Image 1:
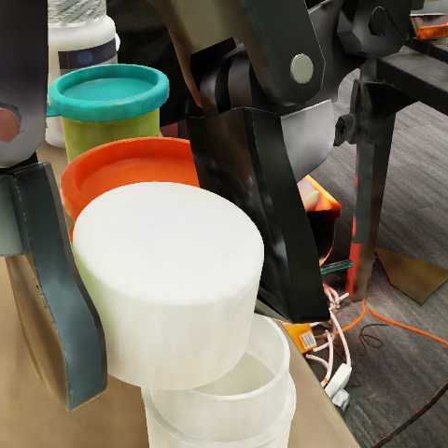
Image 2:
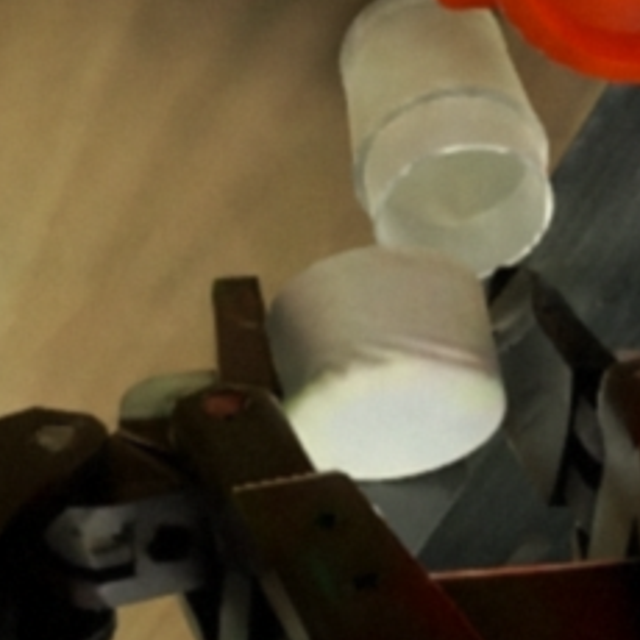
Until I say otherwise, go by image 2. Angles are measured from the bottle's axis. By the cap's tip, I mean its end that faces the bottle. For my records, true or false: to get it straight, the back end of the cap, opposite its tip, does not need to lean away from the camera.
True
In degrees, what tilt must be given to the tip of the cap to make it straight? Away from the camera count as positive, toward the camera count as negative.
+8°
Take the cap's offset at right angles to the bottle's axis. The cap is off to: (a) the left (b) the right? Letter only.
a
